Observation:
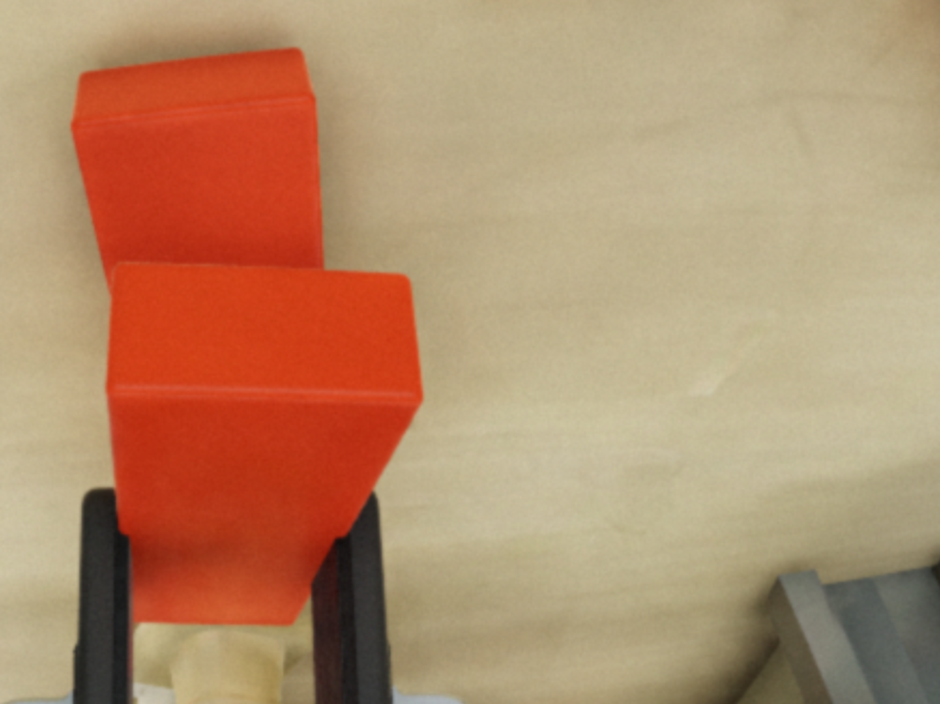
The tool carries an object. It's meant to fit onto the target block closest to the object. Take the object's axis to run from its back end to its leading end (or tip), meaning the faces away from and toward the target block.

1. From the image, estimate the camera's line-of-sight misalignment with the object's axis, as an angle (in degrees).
66
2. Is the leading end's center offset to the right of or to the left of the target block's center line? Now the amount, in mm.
0.2 mm left
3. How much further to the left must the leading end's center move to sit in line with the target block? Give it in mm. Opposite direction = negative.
-0.2
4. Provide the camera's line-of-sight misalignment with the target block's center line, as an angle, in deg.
45
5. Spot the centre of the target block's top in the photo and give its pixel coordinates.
[228, 375]
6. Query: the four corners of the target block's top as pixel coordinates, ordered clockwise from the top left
[64, 122], [320, 93], [332, 542], [167, 556]
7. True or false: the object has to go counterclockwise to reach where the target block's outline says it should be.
True.
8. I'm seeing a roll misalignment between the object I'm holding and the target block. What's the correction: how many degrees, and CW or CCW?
9° CCW
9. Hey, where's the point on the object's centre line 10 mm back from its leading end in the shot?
[231, 516]
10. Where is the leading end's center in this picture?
[230, 447]
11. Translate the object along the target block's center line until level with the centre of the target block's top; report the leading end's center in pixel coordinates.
[226, 377]
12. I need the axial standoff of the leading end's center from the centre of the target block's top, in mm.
13.5
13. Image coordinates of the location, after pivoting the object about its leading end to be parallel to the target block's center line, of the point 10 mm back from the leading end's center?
[233, 505]
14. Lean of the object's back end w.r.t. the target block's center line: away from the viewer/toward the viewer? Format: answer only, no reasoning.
Away
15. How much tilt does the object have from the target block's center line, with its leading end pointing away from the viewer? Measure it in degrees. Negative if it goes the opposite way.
-17
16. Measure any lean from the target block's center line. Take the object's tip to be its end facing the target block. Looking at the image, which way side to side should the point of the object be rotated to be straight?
Left
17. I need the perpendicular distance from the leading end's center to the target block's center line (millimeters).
0.5
